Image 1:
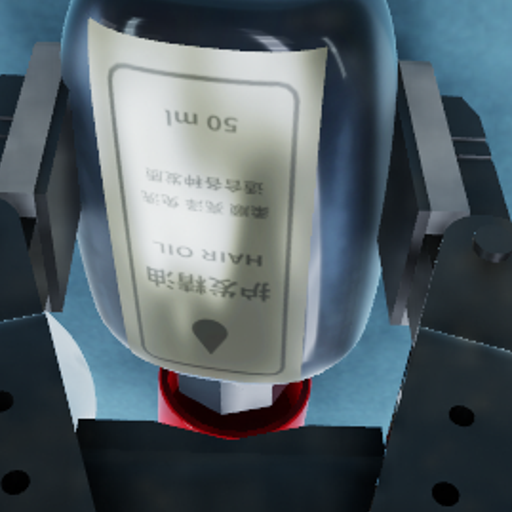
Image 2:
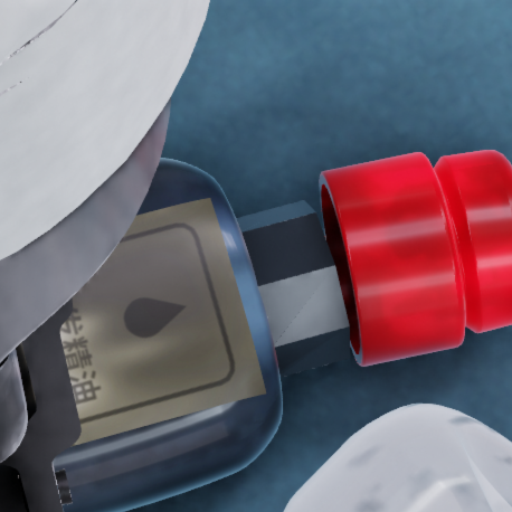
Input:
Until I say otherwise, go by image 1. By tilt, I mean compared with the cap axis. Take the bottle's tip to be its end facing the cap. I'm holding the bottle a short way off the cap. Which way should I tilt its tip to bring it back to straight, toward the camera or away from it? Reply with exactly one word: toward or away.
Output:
toward

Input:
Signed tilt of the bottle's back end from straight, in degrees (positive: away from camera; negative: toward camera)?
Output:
-2°

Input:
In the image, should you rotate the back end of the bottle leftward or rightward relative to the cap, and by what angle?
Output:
Rightward, 4°

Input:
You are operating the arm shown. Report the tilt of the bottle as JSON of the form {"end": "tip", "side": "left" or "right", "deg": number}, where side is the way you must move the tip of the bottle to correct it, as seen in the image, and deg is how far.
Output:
{"end": "tip", "side": "left", "deg": 4}

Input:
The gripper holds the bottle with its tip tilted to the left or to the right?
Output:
The tip is tilted to the right.

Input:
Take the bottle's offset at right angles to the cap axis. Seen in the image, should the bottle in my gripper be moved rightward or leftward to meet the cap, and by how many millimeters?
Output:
Rightward, 0.6 mm

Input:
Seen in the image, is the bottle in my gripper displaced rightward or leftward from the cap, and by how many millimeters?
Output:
Leftward, 0.6 mm

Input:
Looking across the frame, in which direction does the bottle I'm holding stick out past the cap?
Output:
To the left.

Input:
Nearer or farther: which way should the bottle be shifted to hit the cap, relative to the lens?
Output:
Nearer
